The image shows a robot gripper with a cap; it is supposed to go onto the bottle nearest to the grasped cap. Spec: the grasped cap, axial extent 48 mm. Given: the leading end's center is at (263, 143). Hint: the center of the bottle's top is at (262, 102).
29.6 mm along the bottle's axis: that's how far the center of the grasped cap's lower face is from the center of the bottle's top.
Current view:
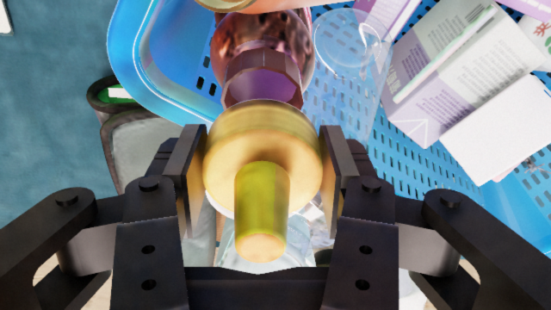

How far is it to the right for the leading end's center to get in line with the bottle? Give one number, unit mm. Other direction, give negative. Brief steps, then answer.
Leading end at (263, 143), bottle at (262, 102)
Gap along the axis ≈ 29.6 mm
Pushed straight on, it lands at (263, 97)
Its miss has a component of 1.4 px to the right
Scale that way ≈ 2.36 px/mm
Offset = 1.4 / 2.36 = 0.6 mm
Answer: -0.6
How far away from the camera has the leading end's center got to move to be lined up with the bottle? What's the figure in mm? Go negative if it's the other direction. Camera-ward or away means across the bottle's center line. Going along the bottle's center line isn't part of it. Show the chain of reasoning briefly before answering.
Leading end at (263, 143), bottle at (262, 102)
Gap along the axis ≈ 29.6 mm
Pushed straight on, it lands at (263, 97)
Its miss has a component of 4.8 px nearer to the camera
Scale that way ≈ 1.94 px/mm
Offset = 4.8 / 1.94 = 2.5 mm
Answer: 2.5
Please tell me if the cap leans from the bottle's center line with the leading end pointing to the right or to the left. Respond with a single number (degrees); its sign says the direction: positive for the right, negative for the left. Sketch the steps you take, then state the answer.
Leading end at (263, 143)
30 mm back along its center line: (261, 203)
If it were straight, that would be at (262, 206)
The difference has a component of 1.1 px to the left
At about 3.18 px/mm, that's 1.1 / 3.18 = 0.3 mm
Its rear end leans asin(0.3 / 30) = 1° that way, so its leading end points to the right
Answer: 1
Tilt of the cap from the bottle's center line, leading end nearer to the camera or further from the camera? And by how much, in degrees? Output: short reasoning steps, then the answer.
If it were straight, the cap would be seen about 42° from end-on
It's seen about 38° from end-on
Its rear end leans 42 - 38 = 4° nearer to the camera, so its leading end points further from the camera
Answer: 4 degrees further
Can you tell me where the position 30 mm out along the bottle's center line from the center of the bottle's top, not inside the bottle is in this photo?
(261, 149)
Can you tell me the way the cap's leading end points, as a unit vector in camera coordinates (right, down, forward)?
[-0.01, -0.64, 0.77]
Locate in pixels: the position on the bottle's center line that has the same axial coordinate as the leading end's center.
(261, 148)
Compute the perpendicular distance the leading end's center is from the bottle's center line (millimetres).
2.5
